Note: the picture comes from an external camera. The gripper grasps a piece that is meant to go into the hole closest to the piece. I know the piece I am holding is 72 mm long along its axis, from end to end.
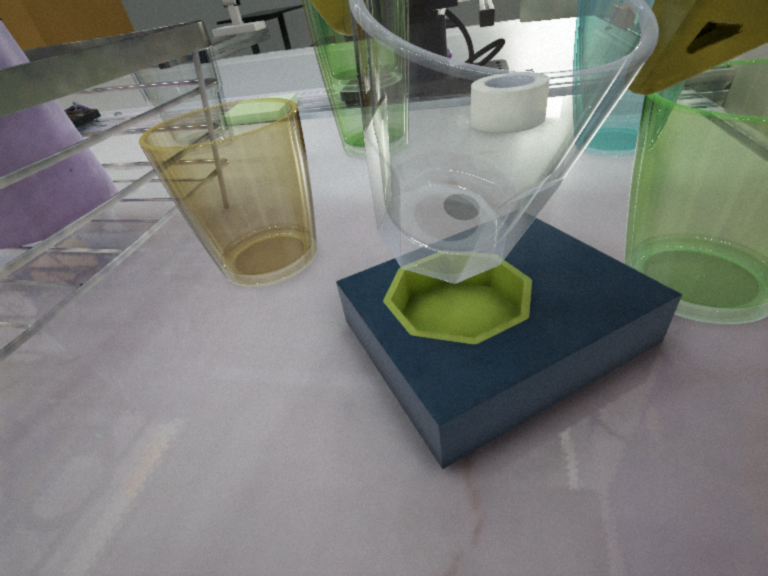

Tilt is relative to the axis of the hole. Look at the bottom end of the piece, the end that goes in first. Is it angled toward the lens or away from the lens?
away
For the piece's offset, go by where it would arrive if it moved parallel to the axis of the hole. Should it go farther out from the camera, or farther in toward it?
Farther in toward the camera, 3 mm.
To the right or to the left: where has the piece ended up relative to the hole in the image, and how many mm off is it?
To the left, 4 mm
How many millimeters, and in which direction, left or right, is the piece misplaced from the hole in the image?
4 mm, left
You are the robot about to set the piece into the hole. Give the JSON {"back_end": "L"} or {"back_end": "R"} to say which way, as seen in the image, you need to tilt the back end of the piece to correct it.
{"back_end": "L"}
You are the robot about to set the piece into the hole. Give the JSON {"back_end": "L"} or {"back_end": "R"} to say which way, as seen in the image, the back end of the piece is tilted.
{"back_end": "R"}
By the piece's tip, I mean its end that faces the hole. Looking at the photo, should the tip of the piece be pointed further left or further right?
It should be pointed further right.
